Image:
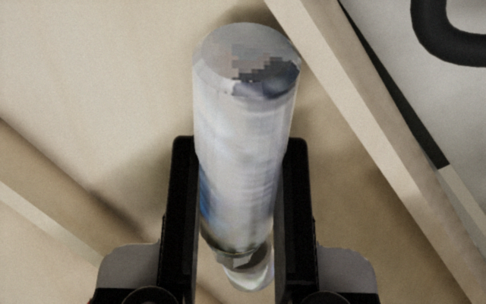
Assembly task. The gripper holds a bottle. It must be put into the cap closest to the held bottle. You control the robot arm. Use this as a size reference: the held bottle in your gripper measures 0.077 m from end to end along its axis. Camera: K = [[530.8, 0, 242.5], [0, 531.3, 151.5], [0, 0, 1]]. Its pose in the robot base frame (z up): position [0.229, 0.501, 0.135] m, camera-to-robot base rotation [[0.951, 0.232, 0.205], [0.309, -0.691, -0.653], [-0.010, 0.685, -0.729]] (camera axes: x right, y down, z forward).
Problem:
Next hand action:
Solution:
Swing the bottle's back end 12.3° to the left and 8.8° away from the viewer, pivoting on its leading end. Shift the bottle 4 mm to the right and 4 mm away from the viewer. Then guide it straight in.

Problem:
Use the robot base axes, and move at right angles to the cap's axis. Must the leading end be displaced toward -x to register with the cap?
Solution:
No

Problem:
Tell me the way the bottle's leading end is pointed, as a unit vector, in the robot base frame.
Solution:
[0.26, -0.96, -0.12]

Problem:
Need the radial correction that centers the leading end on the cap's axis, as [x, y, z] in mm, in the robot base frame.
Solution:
[1.8, 1.3, -4.9]

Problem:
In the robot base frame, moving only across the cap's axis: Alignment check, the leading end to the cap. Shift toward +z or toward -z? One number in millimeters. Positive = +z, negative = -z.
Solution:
-5

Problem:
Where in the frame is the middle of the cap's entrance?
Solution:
(244, 249)

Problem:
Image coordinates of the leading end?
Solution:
(232, 248)

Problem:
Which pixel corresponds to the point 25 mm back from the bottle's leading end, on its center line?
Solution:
(235, 201)

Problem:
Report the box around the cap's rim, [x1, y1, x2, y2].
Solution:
[222, 229, 267, 269]

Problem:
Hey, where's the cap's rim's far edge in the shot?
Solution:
(238, 231)

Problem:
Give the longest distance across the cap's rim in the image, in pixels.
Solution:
46

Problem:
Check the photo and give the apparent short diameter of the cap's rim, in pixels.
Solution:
38

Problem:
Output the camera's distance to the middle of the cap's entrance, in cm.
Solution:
17.4 cm

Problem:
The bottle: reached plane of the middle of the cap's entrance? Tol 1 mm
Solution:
No

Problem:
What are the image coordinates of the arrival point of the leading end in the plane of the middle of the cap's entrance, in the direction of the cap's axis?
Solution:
(238, 262)

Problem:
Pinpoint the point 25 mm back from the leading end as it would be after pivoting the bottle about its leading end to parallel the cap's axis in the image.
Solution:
(213, 197)
